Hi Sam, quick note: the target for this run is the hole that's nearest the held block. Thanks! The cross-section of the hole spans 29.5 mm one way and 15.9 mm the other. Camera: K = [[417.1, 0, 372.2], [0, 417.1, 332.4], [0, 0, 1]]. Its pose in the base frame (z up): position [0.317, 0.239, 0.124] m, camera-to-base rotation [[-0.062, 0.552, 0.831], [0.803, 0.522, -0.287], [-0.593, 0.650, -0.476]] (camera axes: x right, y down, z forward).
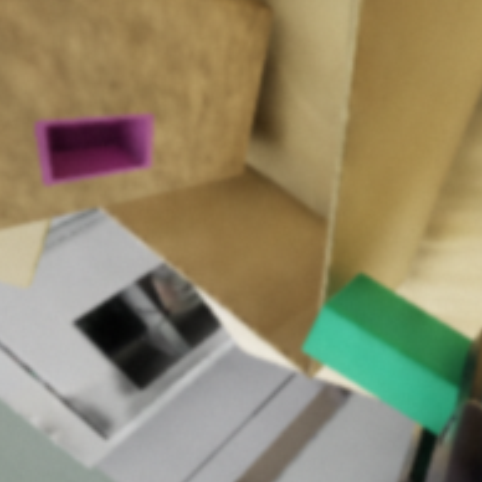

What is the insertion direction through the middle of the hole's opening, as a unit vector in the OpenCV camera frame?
[-0.78, -0.60, 0.16]
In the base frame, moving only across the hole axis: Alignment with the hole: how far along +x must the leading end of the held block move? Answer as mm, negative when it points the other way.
1.7
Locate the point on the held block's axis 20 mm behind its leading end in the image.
(396, 347)
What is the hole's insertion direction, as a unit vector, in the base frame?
[-0.15, -0.99, 0.00]
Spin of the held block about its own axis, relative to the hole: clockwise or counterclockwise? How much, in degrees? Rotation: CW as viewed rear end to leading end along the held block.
clockwise, 11.3°
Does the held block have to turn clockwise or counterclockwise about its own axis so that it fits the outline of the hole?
counterclockwise
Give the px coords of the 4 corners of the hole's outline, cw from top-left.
(44, 125), (146, 118), (145, 165), (52, 180)
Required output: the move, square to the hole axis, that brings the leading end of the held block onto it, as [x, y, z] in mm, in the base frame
[1.7, -0.3, 3.8]
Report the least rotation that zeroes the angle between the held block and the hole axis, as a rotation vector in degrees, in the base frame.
[8, -1, 3]
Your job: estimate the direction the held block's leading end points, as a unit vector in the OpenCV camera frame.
[-0.85, -0.53, 0.03]
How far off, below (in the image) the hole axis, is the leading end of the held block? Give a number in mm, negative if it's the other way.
-4.2
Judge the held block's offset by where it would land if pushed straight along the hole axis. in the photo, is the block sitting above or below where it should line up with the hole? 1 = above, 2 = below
1
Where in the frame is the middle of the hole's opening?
(101, 147)
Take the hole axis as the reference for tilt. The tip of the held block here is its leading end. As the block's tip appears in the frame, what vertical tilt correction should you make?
Tip tilted up
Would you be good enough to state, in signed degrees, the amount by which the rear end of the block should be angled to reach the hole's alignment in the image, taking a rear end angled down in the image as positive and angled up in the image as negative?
+5.9°
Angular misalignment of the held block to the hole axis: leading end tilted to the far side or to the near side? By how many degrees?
near side, 6.9°
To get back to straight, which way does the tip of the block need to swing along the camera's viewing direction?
Away from the camera
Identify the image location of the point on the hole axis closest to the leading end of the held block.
(322, 319)
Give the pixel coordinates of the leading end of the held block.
(332, 307)
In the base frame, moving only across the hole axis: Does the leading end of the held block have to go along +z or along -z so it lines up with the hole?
+z
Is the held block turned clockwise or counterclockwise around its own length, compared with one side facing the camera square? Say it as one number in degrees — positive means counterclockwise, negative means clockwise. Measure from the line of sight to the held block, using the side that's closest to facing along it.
29.1
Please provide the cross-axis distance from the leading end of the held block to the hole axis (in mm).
4.2 mm
